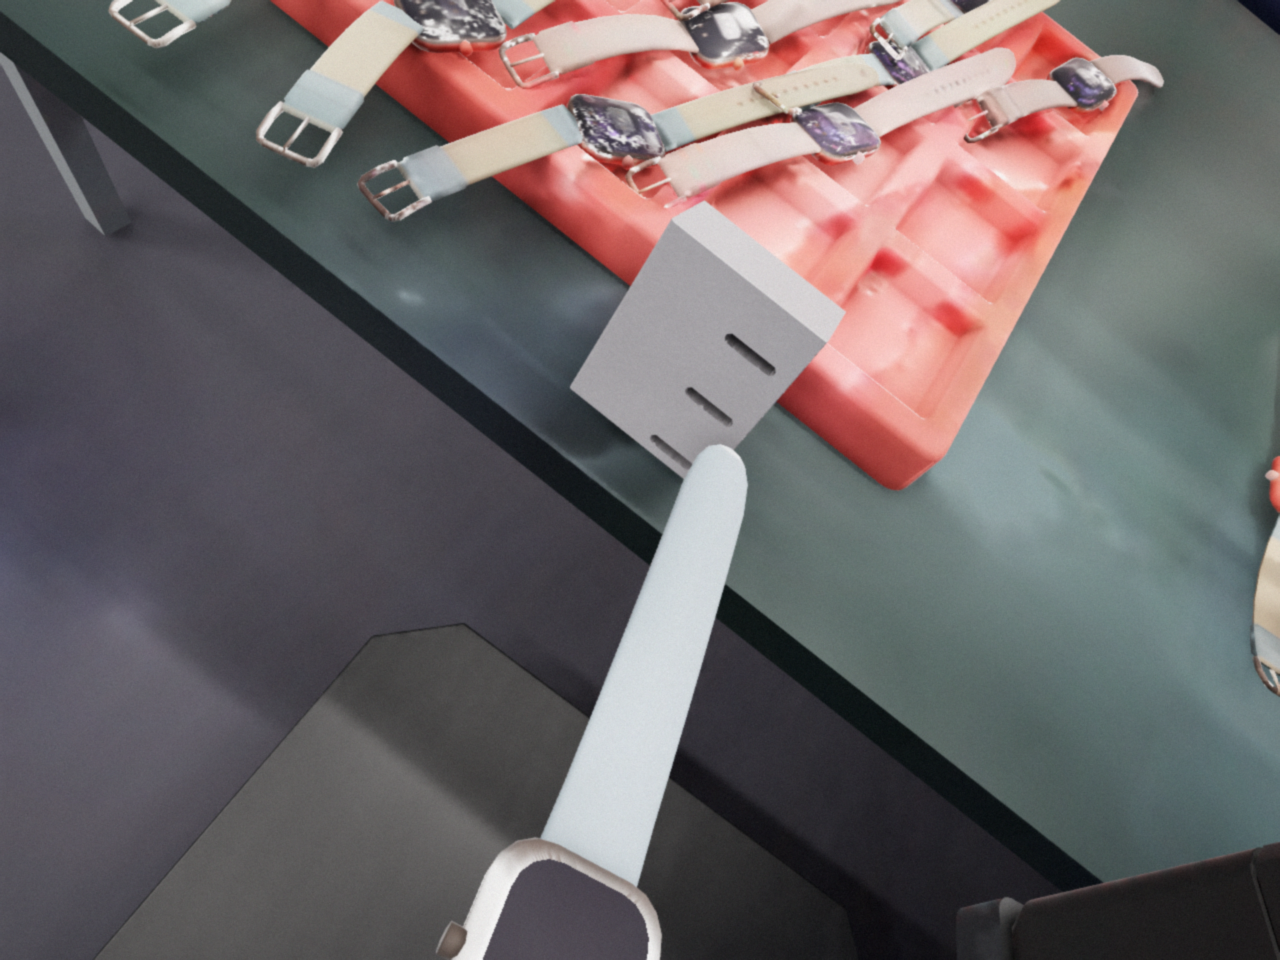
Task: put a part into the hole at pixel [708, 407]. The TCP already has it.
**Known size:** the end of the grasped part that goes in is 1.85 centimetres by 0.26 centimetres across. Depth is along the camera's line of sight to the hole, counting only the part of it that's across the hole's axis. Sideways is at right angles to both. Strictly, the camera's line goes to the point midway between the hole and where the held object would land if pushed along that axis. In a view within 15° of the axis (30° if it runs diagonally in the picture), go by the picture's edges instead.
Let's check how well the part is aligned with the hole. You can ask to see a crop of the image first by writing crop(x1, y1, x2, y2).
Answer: crop(640, 350, 910, 620)
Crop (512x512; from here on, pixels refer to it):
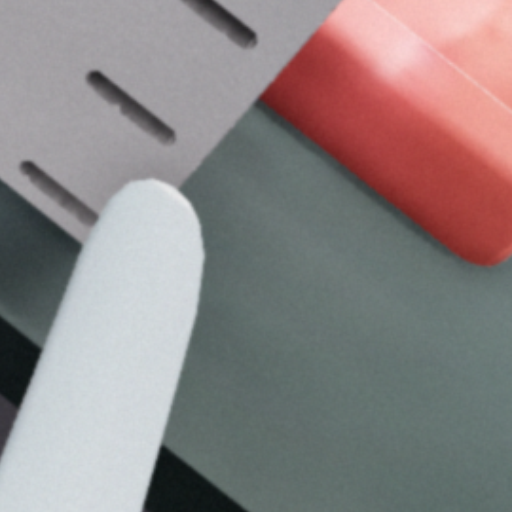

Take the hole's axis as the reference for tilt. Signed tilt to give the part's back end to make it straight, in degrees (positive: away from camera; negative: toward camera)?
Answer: -4°

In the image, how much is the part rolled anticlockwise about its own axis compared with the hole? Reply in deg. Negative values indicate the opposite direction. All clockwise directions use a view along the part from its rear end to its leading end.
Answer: 1

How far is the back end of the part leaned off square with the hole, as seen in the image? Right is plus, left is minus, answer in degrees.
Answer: 10°

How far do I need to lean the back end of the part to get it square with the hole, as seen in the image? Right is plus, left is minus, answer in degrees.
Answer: -10°

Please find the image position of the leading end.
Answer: (168, 190)

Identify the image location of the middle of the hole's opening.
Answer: (130, 108)

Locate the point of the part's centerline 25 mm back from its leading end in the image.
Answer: (137, 286)

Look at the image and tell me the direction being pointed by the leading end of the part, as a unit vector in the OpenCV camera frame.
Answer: [0.28, -0.62, 0.73]

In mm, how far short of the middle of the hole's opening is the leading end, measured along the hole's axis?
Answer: 16.7 mm

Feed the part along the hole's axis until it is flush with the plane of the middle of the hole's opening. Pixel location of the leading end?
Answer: (196, 148)

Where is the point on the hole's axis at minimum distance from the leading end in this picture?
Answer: (98, 148)
